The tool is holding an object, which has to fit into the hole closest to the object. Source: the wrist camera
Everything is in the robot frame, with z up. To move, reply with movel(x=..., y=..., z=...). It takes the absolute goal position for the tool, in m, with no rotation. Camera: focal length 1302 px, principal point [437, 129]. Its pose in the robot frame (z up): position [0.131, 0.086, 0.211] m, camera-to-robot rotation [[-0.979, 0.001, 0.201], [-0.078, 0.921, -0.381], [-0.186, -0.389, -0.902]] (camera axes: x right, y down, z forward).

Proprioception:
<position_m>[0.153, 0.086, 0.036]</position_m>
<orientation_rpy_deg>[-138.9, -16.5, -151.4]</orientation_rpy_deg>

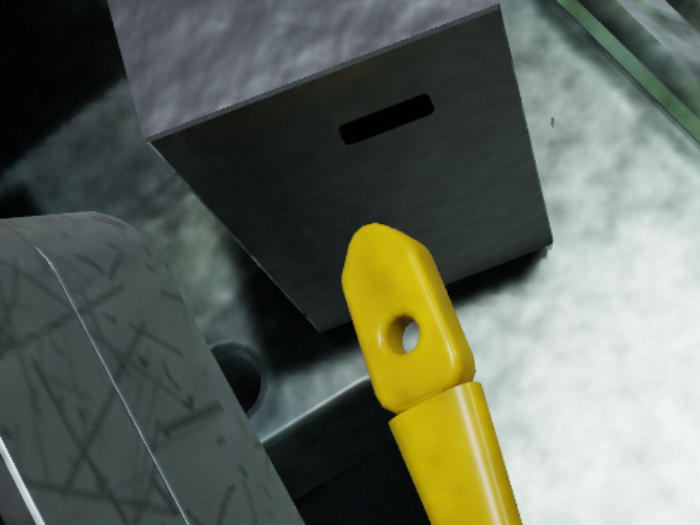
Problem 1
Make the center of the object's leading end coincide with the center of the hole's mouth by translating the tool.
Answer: movel(x=0.152, y=0.069, z=0.037)
